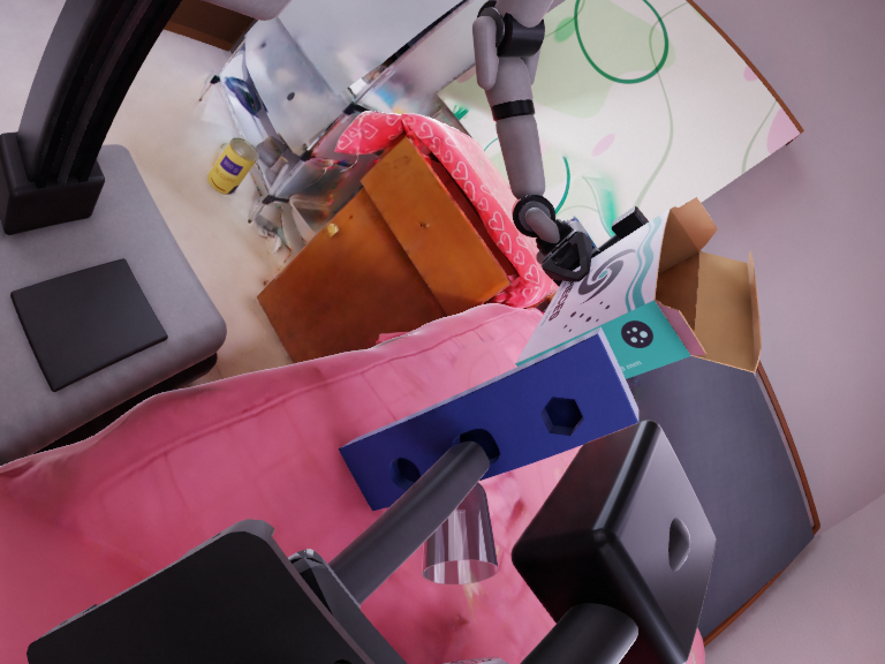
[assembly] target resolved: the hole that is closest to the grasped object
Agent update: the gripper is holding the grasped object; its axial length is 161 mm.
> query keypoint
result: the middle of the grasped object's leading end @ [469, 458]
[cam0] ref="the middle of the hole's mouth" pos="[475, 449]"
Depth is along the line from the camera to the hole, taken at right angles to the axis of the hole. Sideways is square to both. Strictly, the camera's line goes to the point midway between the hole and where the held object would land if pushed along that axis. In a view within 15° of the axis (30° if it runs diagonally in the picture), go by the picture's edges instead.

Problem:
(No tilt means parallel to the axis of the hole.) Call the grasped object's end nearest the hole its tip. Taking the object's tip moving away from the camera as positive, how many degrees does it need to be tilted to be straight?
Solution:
9°
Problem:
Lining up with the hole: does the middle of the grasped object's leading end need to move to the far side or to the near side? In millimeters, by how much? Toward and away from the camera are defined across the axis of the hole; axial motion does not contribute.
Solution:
5 mm to the near side
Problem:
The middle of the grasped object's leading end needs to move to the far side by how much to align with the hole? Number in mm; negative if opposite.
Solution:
-5
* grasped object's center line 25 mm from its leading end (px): [448, 481]
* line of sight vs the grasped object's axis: 42°
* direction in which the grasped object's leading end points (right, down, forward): [0.49, -0.28, 0.83]
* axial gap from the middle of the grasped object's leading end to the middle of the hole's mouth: 4 mm
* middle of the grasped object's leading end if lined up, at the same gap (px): [473, 452]
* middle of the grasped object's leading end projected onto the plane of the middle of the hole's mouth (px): [471, 455]
